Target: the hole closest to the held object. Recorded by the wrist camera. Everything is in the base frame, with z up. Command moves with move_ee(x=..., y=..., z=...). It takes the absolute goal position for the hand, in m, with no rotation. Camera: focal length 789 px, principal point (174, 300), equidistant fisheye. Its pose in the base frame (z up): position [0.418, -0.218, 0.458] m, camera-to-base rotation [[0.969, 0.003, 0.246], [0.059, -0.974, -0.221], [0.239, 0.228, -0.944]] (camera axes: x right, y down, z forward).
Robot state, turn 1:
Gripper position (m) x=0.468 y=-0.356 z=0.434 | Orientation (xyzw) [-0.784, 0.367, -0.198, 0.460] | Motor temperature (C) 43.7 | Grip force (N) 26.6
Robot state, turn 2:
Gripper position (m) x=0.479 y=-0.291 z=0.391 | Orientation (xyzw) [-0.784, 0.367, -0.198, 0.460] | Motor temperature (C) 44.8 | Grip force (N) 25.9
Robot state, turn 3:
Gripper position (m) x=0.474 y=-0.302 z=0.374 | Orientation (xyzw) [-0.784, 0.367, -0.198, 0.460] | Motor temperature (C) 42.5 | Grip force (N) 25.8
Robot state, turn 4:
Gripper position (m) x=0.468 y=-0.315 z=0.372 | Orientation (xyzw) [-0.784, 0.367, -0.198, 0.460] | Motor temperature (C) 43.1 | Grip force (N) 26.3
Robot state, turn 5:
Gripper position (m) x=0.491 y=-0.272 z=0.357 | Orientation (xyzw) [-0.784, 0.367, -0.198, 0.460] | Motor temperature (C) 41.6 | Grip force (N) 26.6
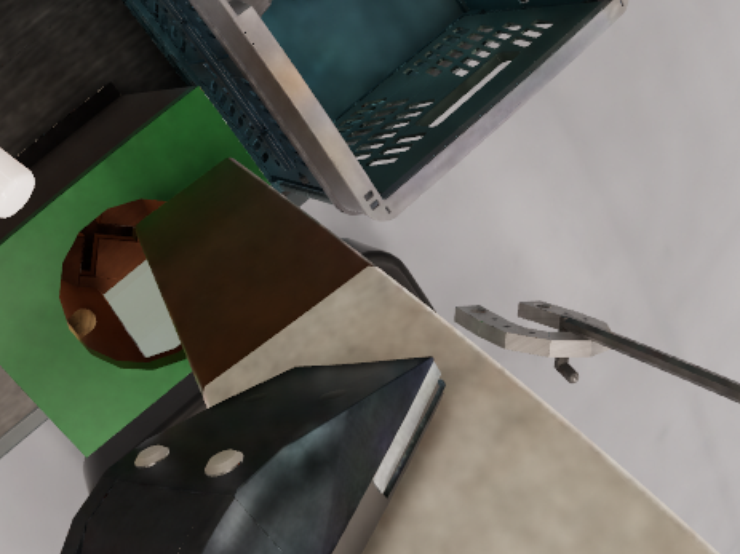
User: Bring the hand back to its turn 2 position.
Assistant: move_ee(x=0.479, y=-0.291, z=0.391)
